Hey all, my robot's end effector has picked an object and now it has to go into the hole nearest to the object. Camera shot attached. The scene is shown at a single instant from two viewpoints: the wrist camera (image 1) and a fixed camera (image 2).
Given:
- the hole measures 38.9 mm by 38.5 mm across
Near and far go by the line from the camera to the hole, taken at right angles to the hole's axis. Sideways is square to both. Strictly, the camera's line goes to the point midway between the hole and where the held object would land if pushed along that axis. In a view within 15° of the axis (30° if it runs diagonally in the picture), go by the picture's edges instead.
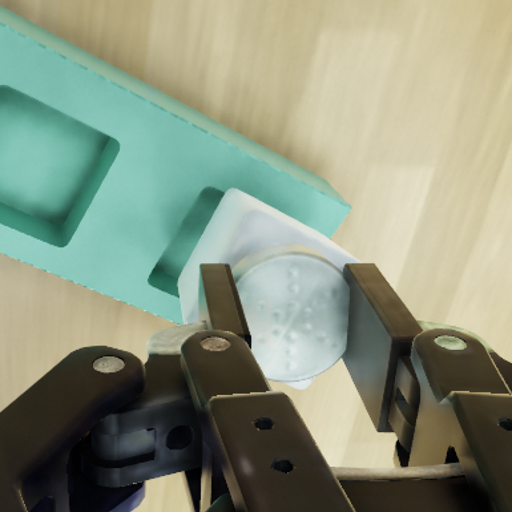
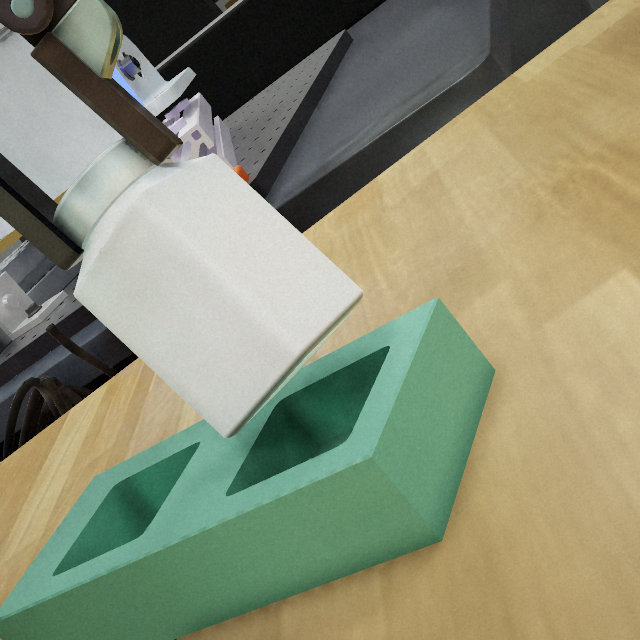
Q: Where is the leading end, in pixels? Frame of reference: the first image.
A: [251, 261]
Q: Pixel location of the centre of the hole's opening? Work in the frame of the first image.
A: [224, 257]
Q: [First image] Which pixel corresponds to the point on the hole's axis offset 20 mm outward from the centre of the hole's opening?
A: [241, 288]
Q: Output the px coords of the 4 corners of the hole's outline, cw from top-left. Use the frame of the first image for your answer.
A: [205, 183], [305, 232], [241, 323], [144, 283]
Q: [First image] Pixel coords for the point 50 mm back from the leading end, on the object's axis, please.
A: [278, 302]
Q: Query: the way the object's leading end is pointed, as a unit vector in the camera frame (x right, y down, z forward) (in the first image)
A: [0.01, -0.25, 0.97]
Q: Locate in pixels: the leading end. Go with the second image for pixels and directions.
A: [299, 367]
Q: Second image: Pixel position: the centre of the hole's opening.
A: [308, 419]
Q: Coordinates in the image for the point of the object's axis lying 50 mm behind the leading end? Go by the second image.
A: [145, 223]
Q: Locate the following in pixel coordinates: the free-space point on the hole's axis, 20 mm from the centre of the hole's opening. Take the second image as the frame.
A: [255, 357]
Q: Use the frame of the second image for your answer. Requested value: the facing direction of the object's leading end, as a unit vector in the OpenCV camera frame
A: [0.73, 0.68, -0.04]
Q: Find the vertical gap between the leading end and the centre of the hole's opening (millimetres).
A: 10.4 mm
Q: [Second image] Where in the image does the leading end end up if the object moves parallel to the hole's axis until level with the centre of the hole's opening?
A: [326, 399]
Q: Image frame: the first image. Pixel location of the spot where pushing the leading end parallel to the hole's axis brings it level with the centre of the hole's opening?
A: [242, 246]
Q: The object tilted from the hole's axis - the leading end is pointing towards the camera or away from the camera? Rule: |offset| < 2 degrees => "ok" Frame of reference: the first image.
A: Away
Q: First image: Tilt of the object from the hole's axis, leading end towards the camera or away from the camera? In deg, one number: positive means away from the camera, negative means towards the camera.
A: 19
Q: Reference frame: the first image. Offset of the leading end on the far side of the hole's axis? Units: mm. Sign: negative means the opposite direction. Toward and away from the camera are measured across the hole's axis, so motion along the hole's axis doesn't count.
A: -0.4
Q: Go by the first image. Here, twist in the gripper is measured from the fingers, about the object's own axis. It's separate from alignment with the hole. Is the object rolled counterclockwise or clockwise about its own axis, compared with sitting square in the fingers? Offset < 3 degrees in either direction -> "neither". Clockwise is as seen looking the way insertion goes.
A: Clockwise
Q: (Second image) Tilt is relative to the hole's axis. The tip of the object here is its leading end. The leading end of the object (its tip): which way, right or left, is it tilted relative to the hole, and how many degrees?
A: Right, 7°
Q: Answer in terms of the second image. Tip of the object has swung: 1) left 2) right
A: 2
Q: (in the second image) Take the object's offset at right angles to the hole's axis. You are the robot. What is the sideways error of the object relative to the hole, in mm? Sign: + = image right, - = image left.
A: +6.2 mm
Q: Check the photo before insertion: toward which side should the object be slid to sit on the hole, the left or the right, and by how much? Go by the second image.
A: The left, 6.2 mm
